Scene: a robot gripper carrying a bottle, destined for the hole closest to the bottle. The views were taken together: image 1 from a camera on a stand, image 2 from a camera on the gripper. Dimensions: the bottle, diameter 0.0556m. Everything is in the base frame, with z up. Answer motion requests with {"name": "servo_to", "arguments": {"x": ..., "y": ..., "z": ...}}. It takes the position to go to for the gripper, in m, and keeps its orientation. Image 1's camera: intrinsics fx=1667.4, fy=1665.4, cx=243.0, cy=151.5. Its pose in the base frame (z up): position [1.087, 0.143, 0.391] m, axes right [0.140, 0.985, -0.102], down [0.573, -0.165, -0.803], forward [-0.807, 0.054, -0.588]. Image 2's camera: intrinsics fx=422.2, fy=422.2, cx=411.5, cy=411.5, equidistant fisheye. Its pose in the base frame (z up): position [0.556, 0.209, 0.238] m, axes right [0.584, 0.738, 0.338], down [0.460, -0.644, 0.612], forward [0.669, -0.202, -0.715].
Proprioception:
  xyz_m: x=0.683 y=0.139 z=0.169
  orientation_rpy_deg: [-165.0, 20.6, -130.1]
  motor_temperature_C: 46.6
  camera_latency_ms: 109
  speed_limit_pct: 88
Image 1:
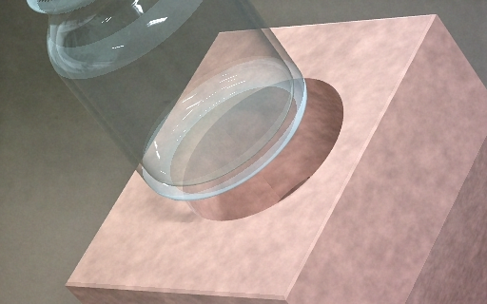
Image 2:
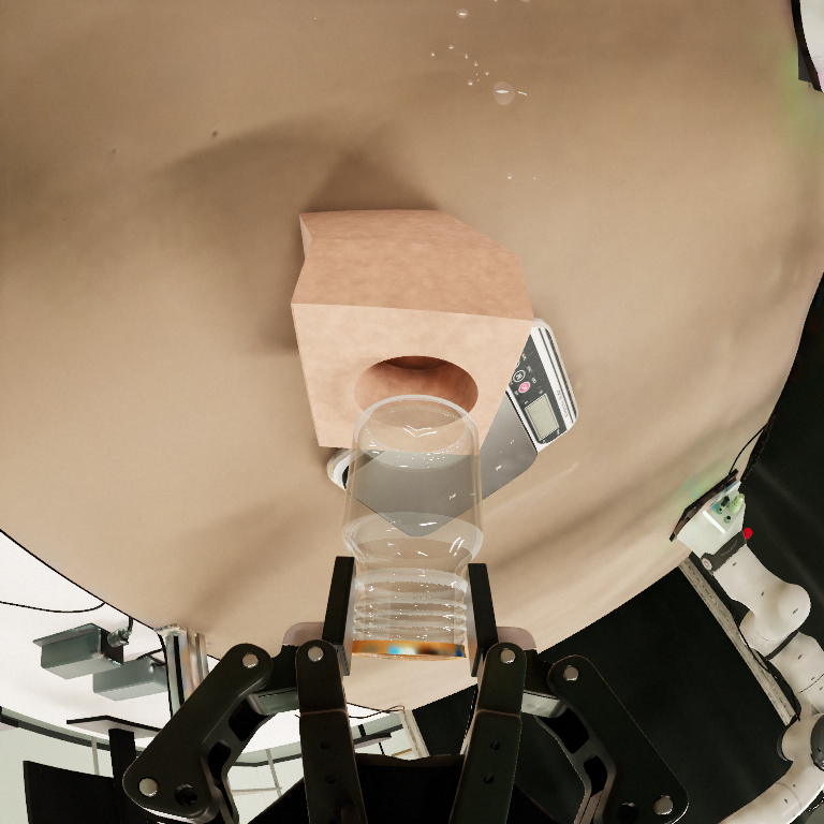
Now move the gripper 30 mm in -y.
{"name": "servo_to", "arguments": {"x": 0.683, "y": 0.109, "z": 0.169}}

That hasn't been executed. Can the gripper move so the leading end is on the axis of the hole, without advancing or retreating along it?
{"name": "servo_to", "arguments": {"x": 0.677, "y": 0.142, "z": 0.171}}

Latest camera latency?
109 ms
